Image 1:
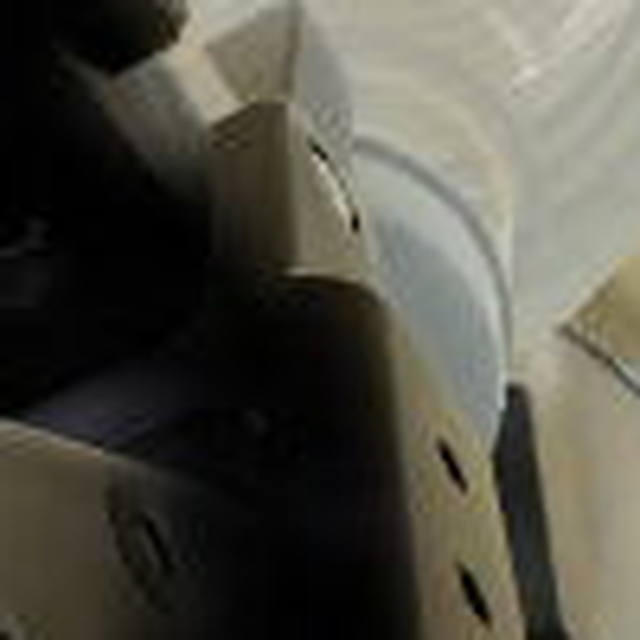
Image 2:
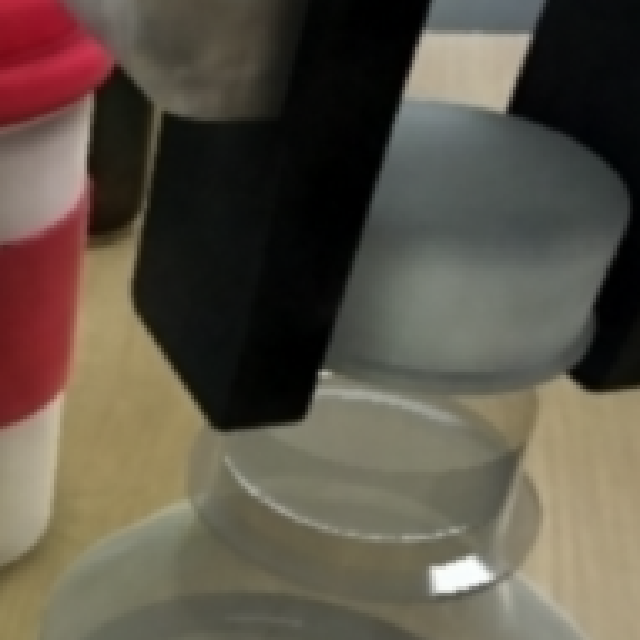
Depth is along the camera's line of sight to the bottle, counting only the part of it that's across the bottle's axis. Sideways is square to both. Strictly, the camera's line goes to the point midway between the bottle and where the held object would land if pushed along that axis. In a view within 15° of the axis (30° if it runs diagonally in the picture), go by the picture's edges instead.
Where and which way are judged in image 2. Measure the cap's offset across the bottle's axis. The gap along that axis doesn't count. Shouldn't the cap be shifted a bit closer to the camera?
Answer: Yes
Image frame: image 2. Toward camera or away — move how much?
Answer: 2.2 mm toward the camera.
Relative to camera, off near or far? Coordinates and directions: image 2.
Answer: Far
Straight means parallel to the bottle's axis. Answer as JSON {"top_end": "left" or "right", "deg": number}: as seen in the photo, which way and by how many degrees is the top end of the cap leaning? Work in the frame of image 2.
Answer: {"top_end": "right", "deg": 5}
